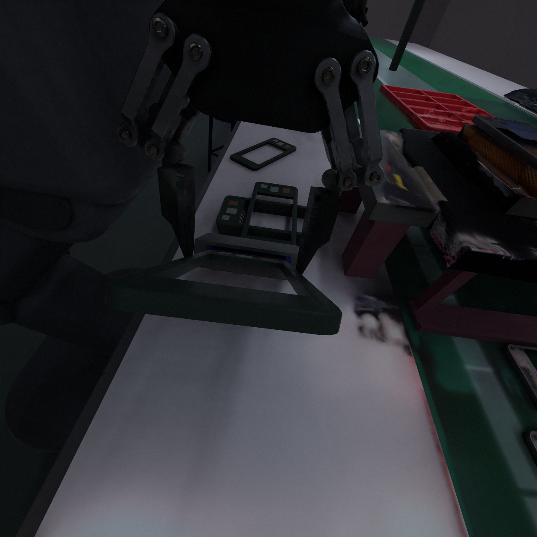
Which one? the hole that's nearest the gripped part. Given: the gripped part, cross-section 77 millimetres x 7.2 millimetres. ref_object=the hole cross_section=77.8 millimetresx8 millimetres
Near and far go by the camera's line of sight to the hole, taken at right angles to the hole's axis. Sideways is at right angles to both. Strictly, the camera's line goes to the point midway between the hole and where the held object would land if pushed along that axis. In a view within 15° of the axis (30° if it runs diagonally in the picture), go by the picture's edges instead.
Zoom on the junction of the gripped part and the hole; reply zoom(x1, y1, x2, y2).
zoom(90, 120, 390, 420)
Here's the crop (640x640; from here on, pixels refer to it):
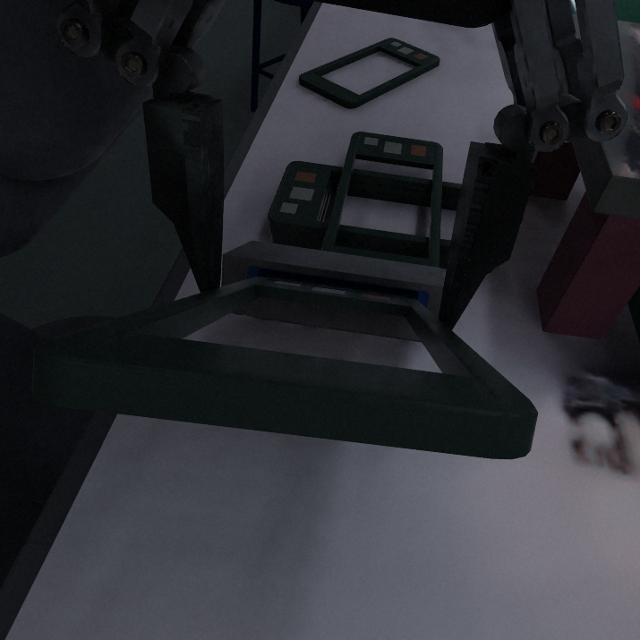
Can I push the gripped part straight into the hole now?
Not yet. Tilt the gripped part's tail end 10° further from the camera, pivoting on its leading end. Move the gripped part 1 mm to the left and 2 mm nearer to the camera. Then push it straight in.
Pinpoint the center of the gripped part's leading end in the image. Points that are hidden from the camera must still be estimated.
[336, 294]
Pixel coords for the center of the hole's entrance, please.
[337, 287]
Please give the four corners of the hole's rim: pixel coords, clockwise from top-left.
[258, 268], [418, 291], [415, 307], [257, 284]
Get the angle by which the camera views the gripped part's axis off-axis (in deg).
6°
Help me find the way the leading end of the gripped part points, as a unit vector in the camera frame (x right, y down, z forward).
[-0.05, -0.14, 0.99]
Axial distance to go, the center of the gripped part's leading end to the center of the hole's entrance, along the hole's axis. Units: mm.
6 mm
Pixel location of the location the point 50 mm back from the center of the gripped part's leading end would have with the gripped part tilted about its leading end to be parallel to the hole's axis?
[319, 326]
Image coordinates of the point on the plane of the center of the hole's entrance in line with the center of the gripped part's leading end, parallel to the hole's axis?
[337, 291]
